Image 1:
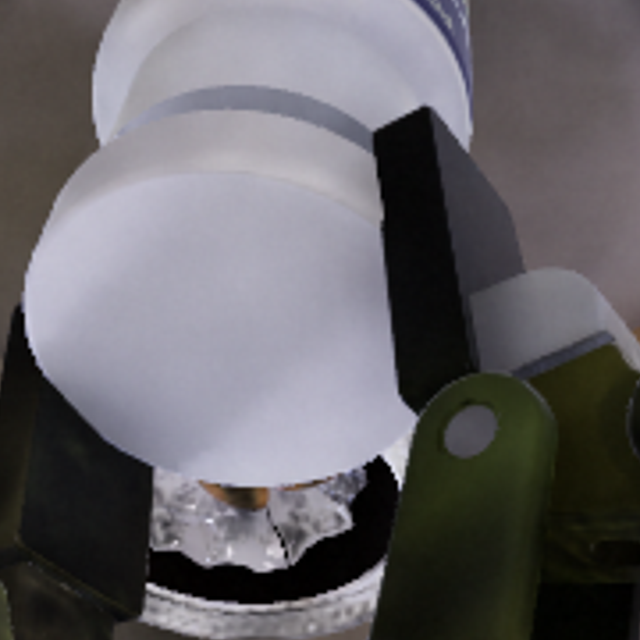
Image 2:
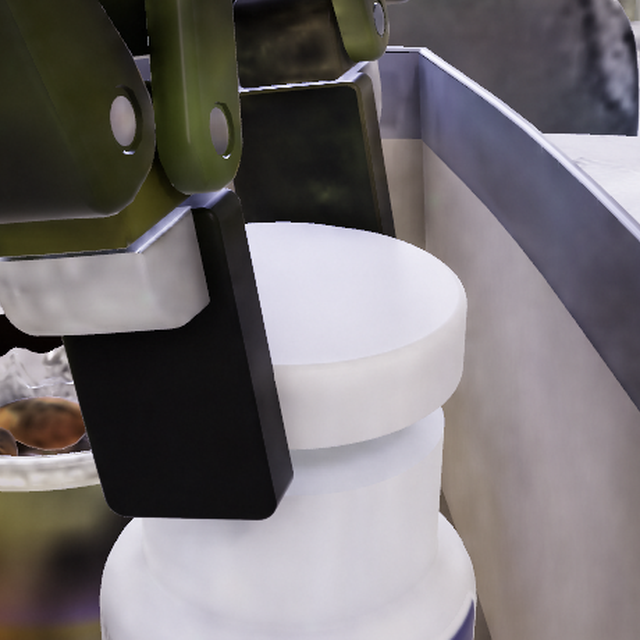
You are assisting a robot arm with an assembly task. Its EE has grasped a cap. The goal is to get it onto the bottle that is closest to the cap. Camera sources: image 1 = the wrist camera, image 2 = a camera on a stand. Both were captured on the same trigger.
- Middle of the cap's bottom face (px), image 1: [243, 284]
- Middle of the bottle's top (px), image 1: [254, 235]
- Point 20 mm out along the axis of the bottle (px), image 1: [229, 349]
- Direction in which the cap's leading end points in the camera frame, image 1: [0.11, -0.49, 0.86]
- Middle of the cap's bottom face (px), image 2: [287, 356]
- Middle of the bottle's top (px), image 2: [292, 410]
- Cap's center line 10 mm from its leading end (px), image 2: [287, 288]
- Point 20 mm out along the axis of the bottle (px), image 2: [294, 272]
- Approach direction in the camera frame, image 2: [-0.04, 0.94, 0.35]
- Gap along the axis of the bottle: 7 mm
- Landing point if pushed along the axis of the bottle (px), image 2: [286, 405]
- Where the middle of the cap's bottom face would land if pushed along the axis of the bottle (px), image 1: [252, 246]
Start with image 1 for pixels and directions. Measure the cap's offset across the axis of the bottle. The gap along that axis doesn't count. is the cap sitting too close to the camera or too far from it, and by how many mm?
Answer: too far from the camera, 2 mm
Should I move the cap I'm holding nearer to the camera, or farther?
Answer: I should move it nearer.
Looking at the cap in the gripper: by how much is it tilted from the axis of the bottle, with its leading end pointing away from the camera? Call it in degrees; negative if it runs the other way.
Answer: 1
